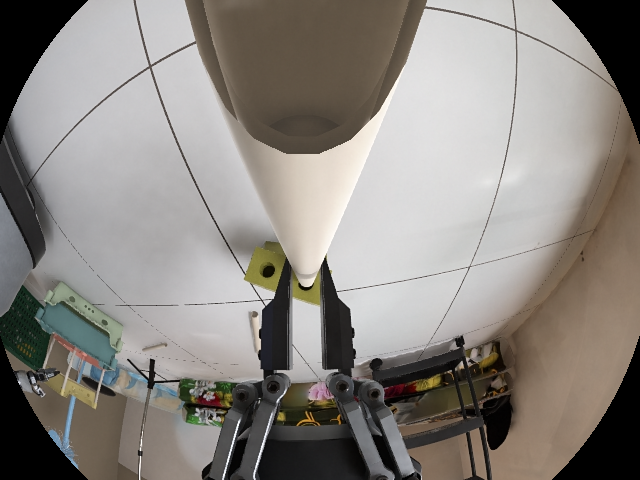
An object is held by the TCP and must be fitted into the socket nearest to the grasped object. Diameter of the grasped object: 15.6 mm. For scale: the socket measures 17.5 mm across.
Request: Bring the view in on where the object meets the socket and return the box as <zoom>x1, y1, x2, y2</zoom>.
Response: <zoom>270, 240, 370, 340</zoom>
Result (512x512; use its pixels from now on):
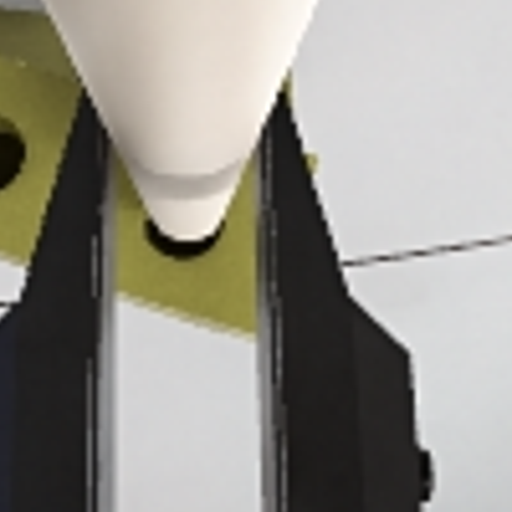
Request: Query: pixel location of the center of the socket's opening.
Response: (182, 217)
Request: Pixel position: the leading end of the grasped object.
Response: (187, 203)
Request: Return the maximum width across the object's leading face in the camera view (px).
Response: 77 px
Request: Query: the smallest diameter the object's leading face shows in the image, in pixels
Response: 75 px
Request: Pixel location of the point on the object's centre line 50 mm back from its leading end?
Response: (186, 180)
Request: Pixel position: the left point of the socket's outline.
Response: (140, 216)
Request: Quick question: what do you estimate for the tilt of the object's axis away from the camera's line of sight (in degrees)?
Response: 4.3°
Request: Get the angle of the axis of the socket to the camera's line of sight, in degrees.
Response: 7.6°
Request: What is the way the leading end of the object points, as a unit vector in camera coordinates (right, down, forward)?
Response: [-0.06, 0.24, 0.97]
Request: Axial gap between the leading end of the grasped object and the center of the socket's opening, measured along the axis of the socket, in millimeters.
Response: Unclear from nearly end-on: roughly 0 to 18 mm. A side view would help.
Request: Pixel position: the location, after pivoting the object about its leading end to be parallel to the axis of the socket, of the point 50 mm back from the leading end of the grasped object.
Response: (186, 159)
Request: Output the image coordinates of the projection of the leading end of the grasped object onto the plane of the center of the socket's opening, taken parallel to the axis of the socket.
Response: (187, 205)
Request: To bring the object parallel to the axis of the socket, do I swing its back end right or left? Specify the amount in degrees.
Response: 0.0°
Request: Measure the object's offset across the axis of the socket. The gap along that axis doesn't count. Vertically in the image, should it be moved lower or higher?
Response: Lower
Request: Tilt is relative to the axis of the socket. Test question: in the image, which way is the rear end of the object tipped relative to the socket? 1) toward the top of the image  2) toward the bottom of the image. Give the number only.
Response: 2
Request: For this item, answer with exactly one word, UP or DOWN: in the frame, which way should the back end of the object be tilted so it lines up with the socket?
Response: UP
